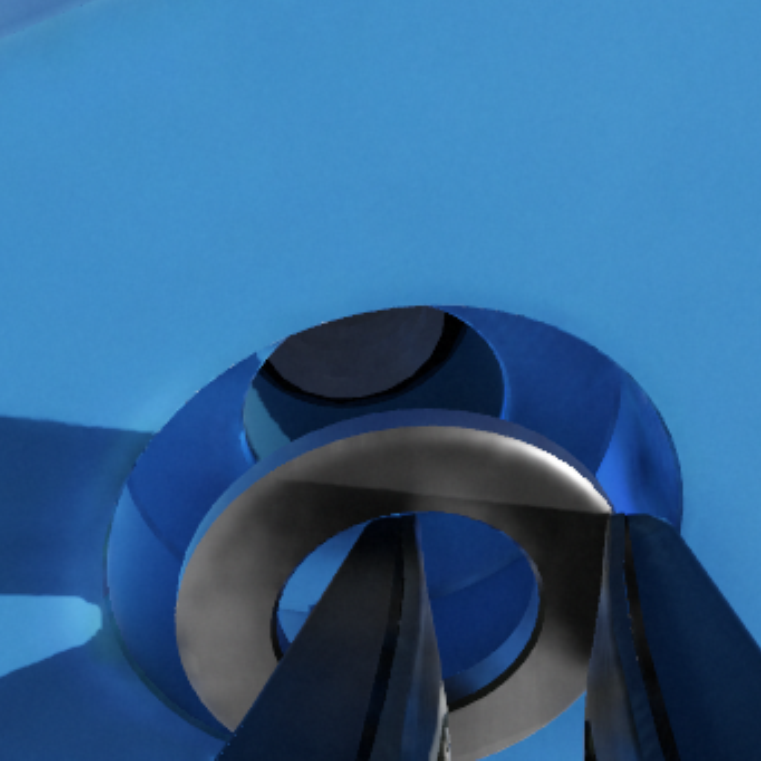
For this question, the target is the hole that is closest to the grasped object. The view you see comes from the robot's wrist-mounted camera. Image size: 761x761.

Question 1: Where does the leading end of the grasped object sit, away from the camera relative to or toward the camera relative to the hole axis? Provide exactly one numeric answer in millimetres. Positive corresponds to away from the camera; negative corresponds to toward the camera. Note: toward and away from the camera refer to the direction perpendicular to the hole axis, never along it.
-0.5
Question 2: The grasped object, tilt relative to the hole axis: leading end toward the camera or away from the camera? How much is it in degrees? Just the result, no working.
1° away
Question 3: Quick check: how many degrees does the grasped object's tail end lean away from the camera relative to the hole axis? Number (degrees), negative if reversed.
-1
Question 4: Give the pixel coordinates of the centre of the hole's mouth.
(404,552)
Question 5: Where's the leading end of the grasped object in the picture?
(406,588)
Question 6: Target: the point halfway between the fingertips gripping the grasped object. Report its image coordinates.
(506,603)
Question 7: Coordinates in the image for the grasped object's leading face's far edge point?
(436,745)
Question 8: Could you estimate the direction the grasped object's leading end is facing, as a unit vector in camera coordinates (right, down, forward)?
[-0.15, -0.39, 0.91]
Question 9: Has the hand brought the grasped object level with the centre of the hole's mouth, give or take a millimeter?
No
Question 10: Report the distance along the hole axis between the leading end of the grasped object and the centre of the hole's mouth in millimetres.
3.7 mm
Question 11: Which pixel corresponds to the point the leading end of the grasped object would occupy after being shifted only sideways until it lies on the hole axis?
(412,592)
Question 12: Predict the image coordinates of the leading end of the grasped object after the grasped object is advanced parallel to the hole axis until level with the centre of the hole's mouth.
(398,548)
